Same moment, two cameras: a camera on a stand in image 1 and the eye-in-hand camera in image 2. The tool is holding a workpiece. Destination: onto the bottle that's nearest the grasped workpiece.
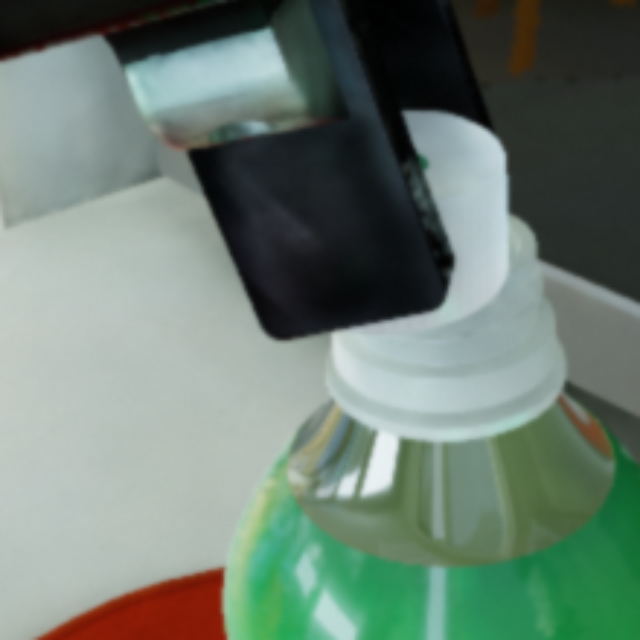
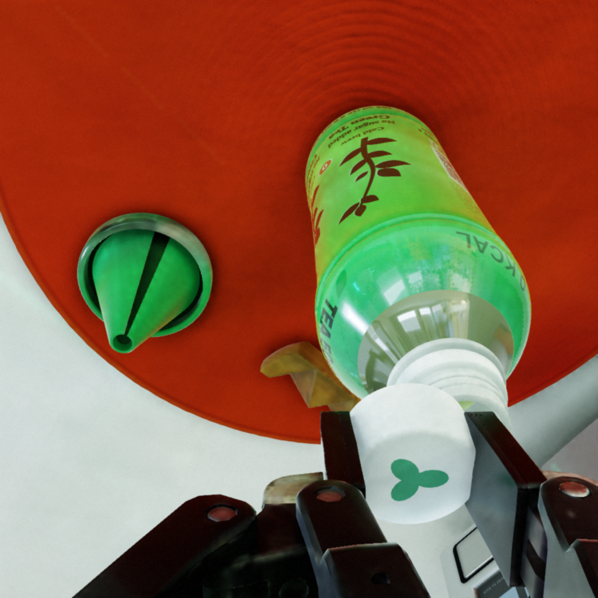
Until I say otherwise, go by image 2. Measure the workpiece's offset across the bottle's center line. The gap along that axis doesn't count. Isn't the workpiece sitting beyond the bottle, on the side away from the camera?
No
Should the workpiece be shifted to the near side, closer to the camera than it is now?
No
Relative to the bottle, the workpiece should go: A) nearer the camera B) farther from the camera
B
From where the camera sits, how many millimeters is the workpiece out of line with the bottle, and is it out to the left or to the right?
13.2 mm, to the left
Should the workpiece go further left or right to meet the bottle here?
right
